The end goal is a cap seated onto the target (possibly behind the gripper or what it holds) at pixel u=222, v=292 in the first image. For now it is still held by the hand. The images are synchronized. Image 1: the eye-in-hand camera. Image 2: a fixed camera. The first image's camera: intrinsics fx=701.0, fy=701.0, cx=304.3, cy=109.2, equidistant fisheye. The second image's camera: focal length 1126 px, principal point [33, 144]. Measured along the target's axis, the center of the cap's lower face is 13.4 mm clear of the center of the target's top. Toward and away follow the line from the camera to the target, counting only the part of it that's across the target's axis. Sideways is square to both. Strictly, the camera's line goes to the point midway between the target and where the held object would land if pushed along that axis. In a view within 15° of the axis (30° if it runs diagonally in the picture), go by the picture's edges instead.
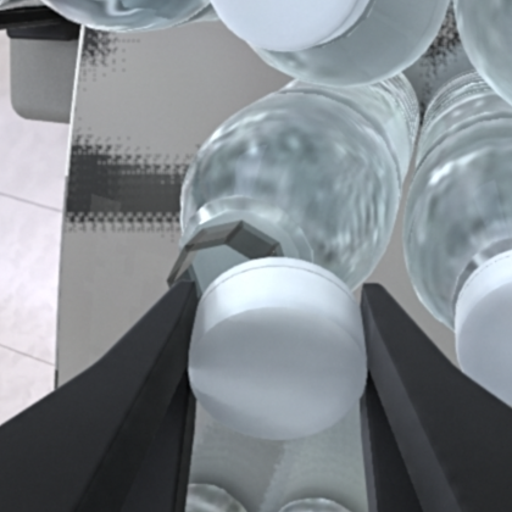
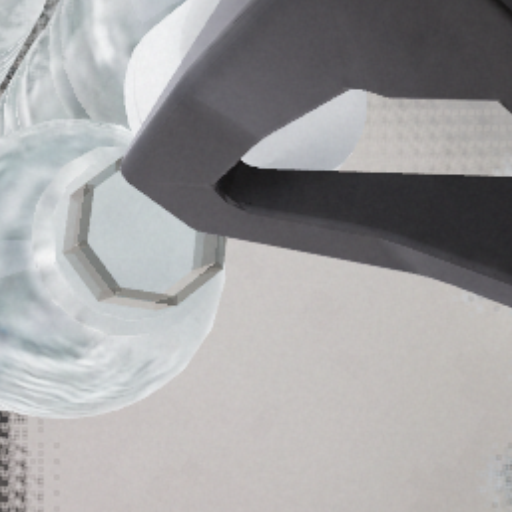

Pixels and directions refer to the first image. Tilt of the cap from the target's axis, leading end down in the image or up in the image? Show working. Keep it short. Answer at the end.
Leading end at [278, 326]
10 mm back along its center line: [277, 363]
If it were straight, that would be at [263, 354]
The difference has a component of 7.8 px down in the image
At about 5.37 px/mm, that's 7.8 / 5.37 = 1.5 mm
Its tail end leans asin(1.5 / 10) = 9° that way, so its leading end points up in the image
Final answer: Up
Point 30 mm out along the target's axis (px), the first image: [163, 368]
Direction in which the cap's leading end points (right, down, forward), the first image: [-0.02, -0.31, 0.95]
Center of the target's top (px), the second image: [154, 226]
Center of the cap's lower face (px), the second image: [217, 112]
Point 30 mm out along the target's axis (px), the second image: [226, 191]
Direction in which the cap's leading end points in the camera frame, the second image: [-0.39, 0.32, 0.86]
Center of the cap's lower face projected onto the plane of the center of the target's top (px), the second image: [186, 134]
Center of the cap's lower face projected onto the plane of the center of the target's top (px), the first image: [295, 294]
